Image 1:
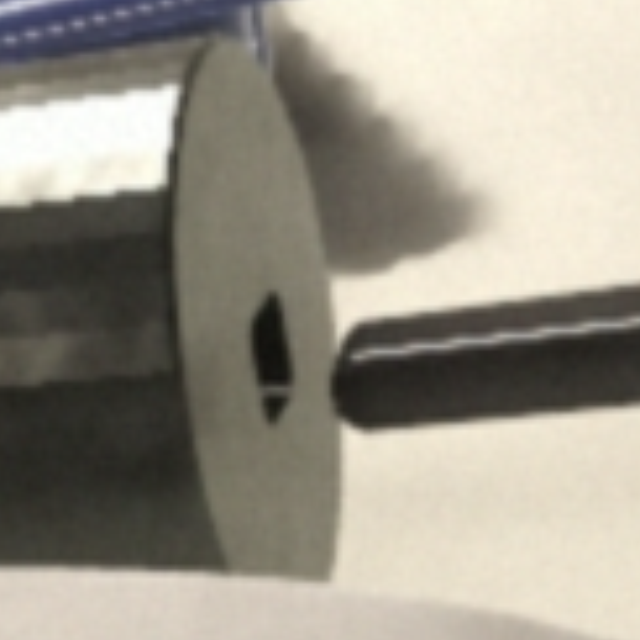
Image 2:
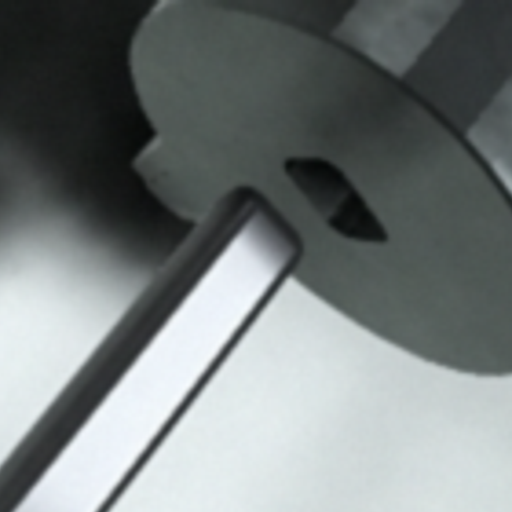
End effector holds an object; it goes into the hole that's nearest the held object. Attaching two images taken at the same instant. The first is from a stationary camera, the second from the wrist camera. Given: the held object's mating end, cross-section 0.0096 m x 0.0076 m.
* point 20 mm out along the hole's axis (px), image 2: [226, 333]
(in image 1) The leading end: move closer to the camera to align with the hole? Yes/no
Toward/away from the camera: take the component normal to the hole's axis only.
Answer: no
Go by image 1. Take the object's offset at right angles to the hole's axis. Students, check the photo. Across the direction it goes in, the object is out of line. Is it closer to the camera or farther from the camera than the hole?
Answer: Closer
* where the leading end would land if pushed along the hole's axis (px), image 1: [265, 386]
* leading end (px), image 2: [273, 211]
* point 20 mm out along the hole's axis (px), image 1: [494, 337]
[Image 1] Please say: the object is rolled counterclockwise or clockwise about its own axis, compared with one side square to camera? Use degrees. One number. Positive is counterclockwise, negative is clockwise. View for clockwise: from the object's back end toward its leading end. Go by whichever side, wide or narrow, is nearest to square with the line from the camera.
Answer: 26
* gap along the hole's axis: 6.4 mm
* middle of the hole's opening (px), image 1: [273, 358]
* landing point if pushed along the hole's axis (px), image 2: [306, 170]
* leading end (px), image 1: [335, 379]
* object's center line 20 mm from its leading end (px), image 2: [160, 352]
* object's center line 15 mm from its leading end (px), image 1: [506, 362]
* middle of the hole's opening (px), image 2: [335, 199]
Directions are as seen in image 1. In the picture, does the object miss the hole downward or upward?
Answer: It misses downward in the picture.
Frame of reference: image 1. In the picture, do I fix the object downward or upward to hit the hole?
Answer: Fix it upward in the picture.
